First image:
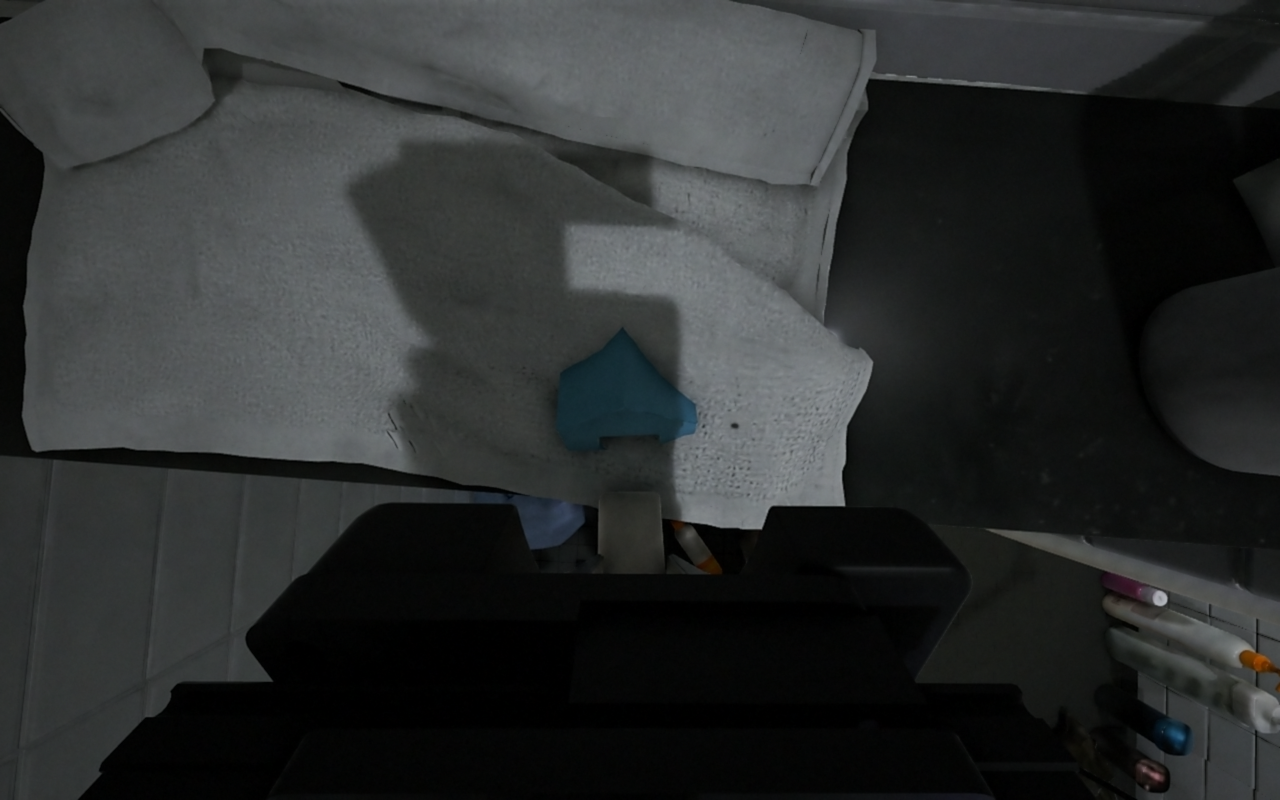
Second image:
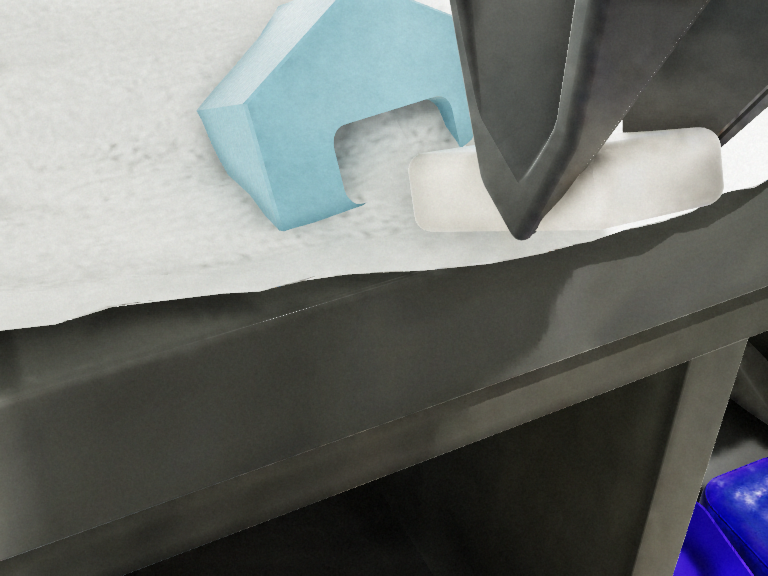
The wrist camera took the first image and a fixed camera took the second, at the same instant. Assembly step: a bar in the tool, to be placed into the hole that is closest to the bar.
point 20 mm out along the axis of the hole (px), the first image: (629,486)
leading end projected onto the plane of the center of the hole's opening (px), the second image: (404,181)
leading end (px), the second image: (465,183)
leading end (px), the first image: (628,494)
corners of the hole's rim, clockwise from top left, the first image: (595,436), (660,434), (659,447), (599,449)
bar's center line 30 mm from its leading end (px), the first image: (632,569)
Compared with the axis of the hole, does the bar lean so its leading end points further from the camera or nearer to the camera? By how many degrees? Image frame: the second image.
nearer, 0.6 degrees
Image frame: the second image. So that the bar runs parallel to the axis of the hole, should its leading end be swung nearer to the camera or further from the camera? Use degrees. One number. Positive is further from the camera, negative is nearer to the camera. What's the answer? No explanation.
0.6
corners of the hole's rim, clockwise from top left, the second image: (328,129), (448,92), (465,167), (349,208)
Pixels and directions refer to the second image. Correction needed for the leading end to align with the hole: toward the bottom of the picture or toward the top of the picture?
up
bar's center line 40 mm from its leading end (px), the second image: (623,176)
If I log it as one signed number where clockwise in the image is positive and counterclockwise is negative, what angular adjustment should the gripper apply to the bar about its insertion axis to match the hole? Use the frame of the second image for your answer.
-8.6°
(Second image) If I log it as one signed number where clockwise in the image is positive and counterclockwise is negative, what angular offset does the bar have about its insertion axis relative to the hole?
8.6°
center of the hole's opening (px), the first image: (628,442)
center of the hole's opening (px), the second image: (399,149)
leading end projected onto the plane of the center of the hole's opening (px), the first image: (627,447)
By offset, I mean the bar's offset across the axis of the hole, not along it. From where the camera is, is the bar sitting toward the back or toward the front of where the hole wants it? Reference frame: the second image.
back
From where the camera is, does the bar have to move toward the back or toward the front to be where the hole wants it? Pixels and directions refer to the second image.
front
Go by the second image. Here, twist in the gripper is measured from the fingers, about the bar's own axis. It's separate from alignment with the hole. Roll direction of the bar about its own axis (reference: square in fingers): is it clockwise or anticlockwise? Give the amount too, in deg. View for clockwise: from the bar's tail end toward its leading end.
clockwise, 6.0 degrees
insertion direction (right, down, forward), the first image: [-0.03, -0.88, 0.47]
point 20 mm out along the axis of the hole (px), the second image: (455,147)
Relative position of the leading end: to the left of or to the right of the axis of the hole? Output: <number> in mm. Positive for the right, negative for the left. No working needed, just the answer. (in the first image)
-0.5
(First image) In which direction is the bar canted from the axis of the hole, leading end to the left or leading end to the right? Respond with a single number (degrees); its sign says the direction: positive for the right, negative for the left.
-1.2
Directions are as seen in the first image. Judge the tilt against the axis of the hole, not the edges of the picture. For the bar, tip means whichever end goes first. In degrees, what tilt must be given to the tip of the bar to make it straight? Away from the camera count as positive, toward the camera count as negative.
-2.2°
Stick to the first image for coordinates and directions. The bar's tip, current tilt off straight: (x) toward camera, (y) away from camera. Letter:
y
